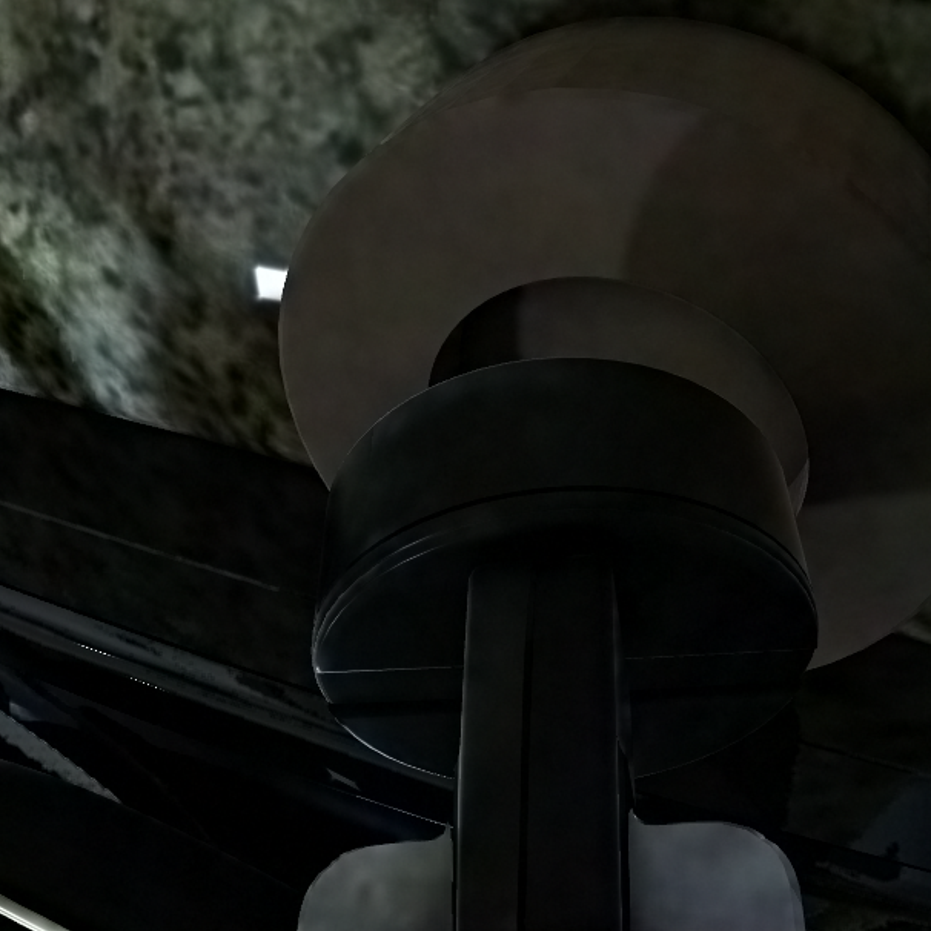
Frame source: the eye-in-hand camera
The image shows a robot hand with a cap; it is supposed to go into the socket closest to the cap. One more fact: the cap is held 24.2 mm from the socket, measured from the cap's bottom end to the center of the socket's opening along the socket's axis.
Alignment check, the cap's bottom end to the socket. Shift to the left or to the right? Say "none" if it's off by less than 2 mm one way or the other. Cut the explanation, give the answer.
Right
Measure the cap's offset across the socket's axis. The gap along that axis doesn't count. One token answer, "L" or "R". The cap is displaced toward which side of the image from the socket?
L
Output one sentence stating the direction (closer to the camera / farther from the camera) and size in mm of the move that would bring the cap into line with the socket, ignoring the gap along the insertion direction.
Move it 7.1 mm farther from the camera.
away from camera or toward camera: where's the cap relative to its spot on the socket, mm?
toward camera, 7.1 mm
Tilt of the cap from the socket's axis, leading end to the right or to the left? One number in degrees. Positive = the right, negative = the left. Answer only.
-21
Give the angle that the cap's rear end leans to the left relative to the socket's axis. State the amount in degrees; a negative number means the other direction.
-21
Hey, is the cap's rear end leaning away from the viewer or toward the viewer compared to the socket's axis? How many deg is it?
0 degrees
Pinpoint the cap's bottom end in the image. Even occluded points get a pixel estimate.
(557, 528)
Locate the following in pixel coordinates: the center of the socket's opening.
(611, 450)
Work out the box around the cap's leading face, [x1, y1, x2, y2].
[327, 352, 784, 651]
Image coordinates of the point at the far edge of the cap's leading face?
(507, 650)
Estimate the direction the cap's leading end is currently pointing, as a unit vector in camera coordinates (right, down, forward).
[-0.09, -0.83, 0.55]
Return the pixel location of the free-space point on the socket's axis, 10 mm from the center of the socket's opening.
(591, 496)
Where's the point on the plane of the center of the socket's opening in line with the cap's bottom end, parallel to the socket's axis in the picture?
(610, 408)
